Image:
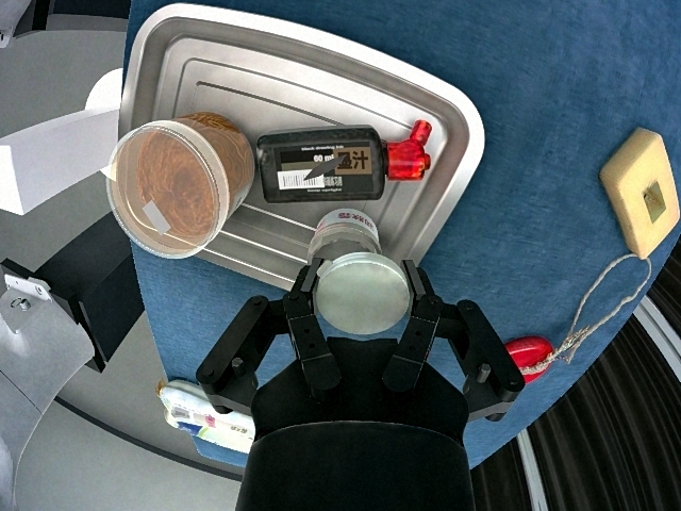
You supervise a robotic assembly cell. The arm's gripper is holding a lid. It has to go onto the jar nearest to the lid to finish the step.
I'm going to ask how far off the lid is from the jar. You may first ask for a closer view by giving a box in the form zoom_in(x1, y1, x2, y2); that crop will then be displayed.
zoom_in(260, 170, 480, 390)
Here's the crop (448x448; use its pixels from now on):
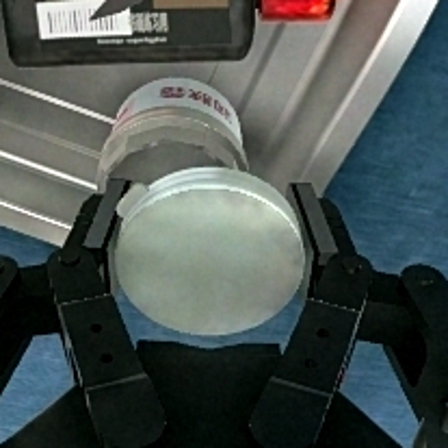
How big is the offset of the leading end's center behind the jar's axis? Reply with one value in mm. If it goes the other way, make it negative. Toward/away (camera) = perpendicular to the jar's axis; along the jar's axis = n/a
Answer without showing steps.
1.1
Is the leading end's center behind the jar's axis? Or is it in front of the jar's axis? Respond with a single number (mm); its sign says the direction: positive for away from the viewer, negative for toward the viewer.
1.1
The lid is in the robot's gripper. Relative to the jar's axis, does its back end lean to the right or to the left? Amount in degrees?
0 degrees
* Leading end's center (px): x=210, y=245
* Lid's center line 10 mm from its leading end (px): x=209, y=267
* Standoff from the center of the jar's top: 17.9 mm
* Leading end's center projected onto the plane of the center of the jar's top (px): x=210, y=209
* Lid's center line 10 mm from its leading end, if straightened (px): x=209, y=268
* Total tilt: 1 degree
